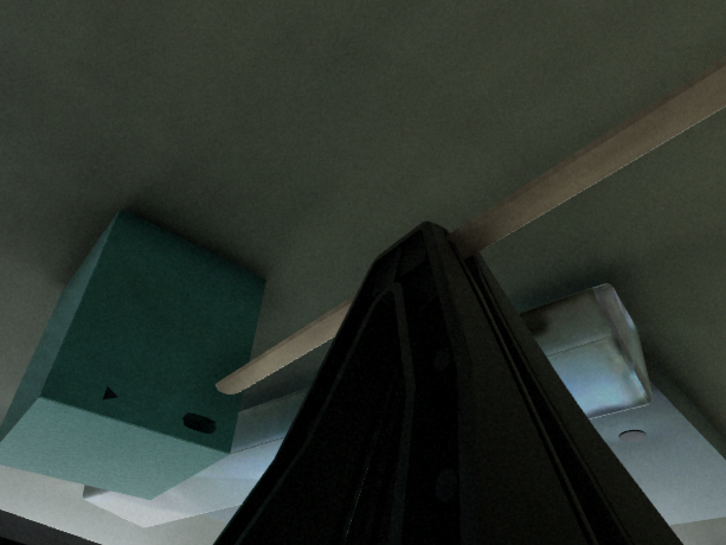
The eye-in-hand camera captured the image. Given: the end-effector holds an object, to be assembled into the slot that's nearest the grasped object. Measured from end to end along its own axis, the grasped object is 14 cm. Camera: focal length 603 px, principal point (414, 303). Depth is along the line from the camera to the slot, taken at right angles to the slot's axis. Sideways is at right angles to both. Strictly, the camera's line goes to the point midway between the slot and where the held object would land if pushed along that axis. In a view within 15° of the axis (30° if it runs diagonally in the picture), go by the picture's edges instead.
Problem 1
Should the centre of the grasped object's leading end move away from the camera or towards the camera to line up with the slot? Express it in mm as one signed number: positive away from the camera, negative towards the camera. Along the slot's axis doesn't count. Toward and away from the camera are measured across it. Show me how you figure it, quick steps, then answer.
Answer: Leading end at (222, 390), slot at (199, 423)
Gap along the axis ≈ 9.1 mm
Pushed straight in, it lands at (205, 403)
Its miss has a component of 16.0 px away from the camera
Scale that way ≈ 3.85 px/mm
Offset = 16.0 / 3.85 = 4.2 mm
So: -4.2

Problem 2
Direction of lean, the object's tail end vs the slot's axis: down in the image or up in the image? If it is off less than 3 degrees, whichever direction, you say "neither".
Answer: neither

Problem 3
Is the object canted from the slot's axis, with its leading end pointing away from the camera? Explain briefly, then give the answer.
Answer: If it were straight, the object would be seen about 33° from end-on
It's seen about 30° from end-on
Its tail end leans 33 - 30 = 3° towards the camera, so its leading end points away from the camera
So: Yes
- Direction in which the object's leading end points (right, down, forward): [-0.66, 0.37, 0.65]
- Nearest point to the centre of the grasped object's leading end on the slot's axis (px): (217, 411)
